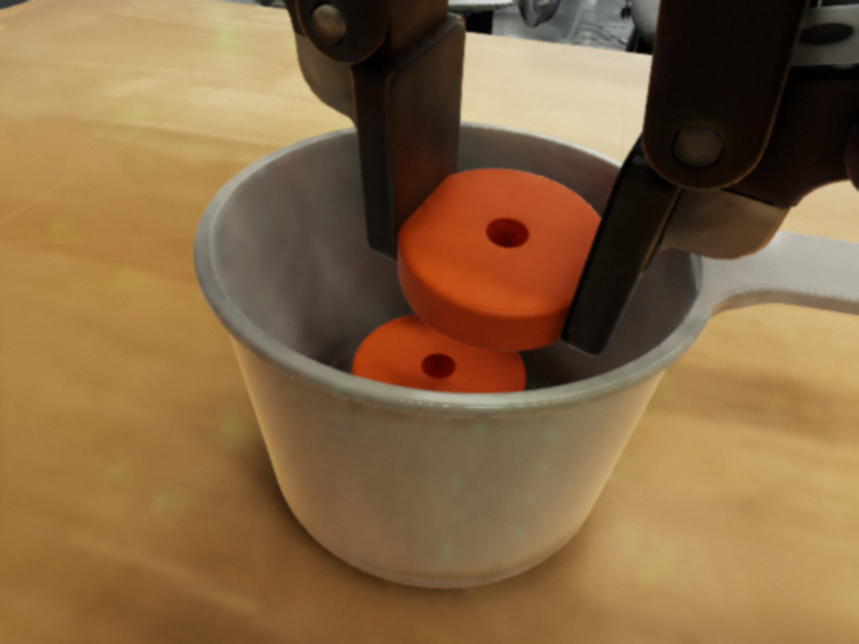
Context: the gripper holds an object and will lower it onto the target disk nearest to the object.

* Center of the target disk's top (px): x=439, y=365
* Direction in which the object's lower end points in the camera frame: [-0.03, 0.62, 0.78]
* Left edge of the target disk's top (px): x=352, y=356
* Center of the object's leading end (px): x=497, y=272
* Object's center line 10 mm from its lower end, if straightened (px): x=504, y=226
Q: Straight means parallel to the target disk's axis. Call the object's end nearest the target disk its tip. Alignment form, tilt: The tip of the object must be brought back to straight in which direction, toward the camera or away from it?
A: The tip must be brought back 11° toward the camera.
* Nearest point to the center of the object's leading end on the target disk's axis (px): x=446, y=269
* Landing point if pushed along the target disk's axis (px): x=484, y=368
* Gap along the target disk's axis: 25 mm
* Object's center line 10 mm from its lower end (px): x=504, y=232
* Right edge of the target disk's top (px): x=527, y=375
